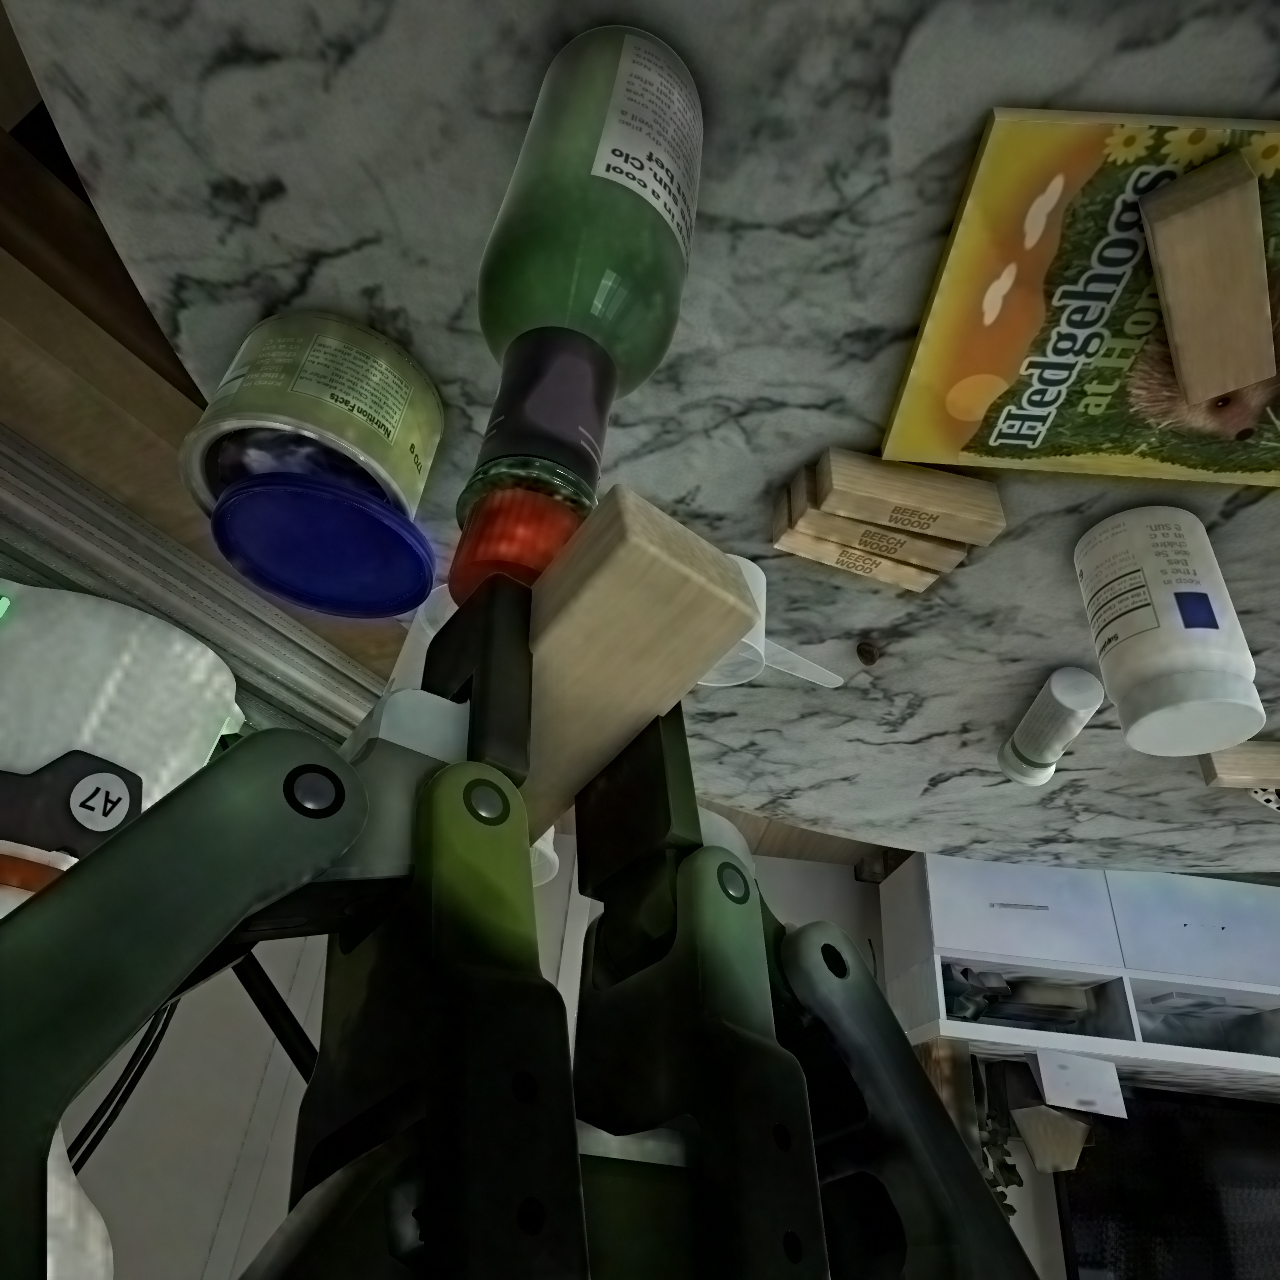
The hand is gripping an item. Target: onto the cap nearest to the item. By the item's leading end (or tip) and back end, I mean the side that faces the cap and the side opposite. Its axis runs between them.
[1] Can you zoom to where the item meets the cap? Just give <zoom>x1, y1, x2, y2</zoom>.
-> <zoom>180, 400, 810, 1030</zoom>
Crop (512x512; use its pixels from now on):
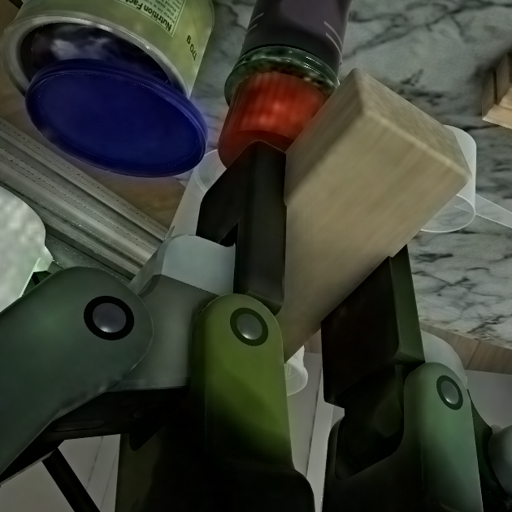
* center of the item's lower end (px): (291, 228)
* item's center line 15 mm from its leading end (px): (295, 280)
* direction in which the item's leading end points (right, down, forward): [-0.14, -0.62, 0.77]
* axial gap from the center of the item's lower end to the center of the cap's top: 15.8 mm
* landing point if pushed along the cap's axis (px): (303, 167)
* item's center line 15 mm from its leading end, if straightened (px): (279, 295)

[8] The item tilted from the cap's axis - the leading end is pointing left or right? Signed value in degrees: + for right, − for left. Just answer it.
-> -9

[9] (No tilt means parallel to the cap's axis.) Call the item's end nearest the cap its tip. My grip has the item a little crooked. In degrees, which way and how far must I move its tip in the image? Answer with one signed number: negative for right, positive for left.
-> -9°

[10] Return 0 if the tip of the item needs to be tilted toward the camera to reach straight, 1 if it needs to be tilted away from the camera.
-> 0

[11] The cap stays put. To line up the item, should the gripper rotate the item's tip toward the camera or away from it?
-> Rotate the tip 21° toward the camera.

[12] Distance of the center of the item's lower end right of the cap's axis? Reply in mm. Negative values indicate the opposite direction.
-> 7.7
